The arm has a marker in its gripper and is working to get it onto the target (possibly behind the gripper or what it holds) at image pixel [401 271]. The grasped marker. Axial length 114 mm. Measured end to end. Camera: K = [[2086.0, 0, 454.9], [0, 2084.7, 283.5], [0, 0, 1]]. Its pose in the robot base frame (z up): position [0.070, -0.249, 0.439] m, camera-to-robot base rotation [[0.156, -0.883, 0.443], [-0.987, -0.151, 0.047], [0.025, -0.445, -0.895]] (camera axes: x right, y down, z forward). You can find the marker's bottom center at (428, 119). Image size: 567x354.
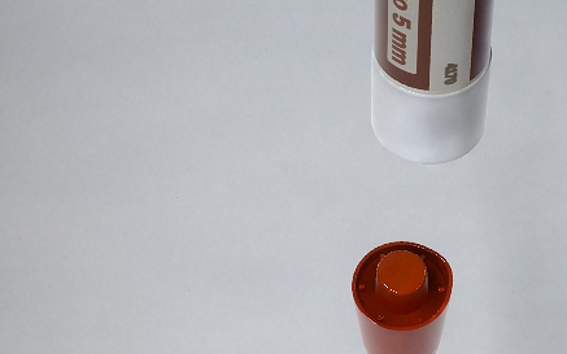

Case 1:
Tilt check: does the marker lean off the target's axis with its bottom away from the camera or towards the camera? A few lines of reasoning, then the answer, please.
Bottom at (428, 119)
20 mm back along its center line: (432, 33)
If it were straight, that would be at (430, 48)
The difference has a component of 15.8 px away from the camera
At about 5.79 px/mm, that's 15.8 / 5.79 = 2.7 mm
Its back end leans asin(2.7 / 20) = 8° that way, so its bottom points towards the camera
Final answer: towards
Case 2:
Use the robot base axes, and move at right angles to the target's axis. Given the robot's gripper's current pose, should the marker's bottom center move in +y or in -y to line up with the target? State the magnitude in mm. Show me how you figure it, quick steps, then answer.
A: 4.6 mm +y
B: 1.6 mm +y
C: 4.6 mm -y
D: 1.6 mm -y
Move right ≈ -4.1 mm, along [0.15, -0.99, 0.00]
Move away from the camera ≈ 3.8 mm, along [0.99, 0.15, 0.00]
y: -4.1 × -0.99 + 3.8 × 0.15 = 4.6 mm
Final answer: A
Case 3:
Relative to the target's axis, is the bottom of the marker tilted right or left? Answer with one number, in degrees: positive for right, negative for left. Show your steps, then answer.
Bottom at (428, 119)
20 mm back along its center line: (432, 33)
If it were straight, that would be at (430, 48)
The difference has a component of 1.6 px right
At about 6.87 px/mm, that's 1.6 / 6.87 = 0.2 mm
Its back end leans asin(0.2 / 20) = 1° that way, so its bottom points left
Final answer: -1
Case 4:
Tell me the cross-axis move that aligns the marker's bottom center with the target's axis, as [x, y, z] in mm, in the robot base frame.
[3.1, 4.6, 0.0]
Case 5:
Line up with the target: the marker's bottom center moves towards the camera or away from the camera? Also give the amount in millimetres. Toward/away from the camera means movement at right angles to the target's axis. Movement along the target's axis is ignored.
3.8 mm away
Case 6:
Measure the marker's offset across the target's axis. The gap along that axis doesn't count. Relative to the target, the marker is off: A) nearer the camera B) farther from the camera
A
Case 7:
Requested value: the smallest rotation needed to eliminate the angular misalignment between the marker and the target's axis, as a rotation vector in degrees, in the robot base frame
[1, -8, 0]
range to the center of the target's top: 37.6 cm
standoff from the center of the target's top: 59.5 mm
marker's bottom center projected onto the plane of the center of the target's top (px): (424, 290)
